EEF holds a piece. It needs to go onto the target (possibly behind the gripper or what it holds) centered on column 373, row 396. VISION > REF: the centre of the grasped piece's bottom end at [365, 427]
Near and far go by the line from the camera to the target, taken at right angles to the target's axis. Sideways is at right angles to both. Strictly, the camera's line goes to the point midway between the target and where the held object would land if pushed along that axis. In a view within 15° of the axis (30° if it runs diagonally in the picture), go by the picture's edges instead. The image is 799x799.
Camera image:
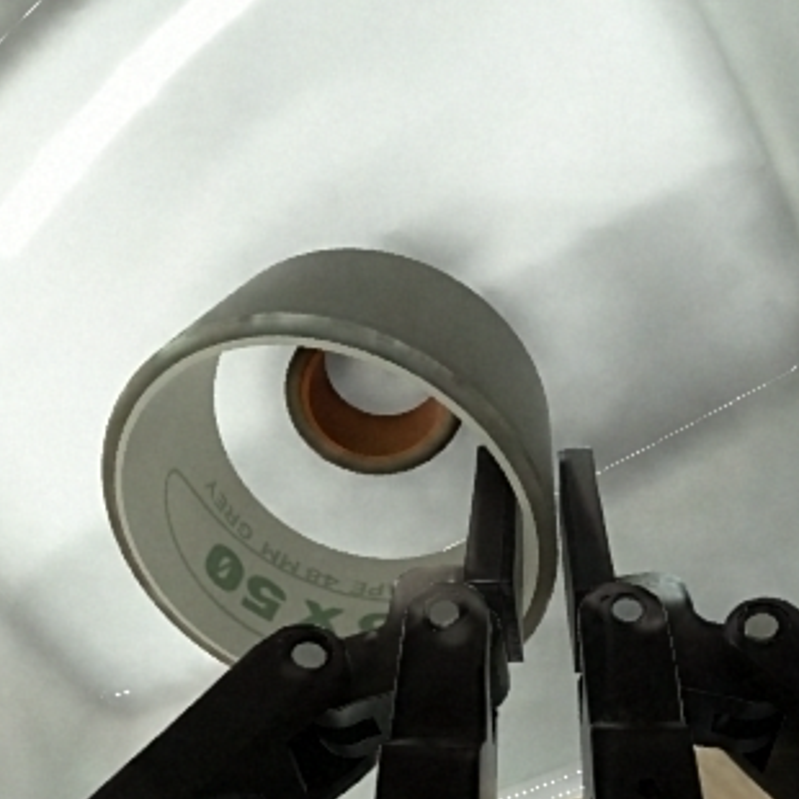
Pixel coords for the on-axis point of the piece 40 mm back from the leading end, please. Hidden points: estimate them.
[324, 522]

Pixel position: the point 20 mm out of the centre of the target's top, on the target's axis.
[363, 433]

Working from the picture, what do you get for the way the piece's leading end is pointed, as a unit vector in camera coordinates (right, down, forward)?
[-0.04, -0.40, 0.92]

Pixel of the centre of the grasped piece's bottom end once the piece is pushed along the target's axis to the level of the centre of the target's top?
[373, 398]
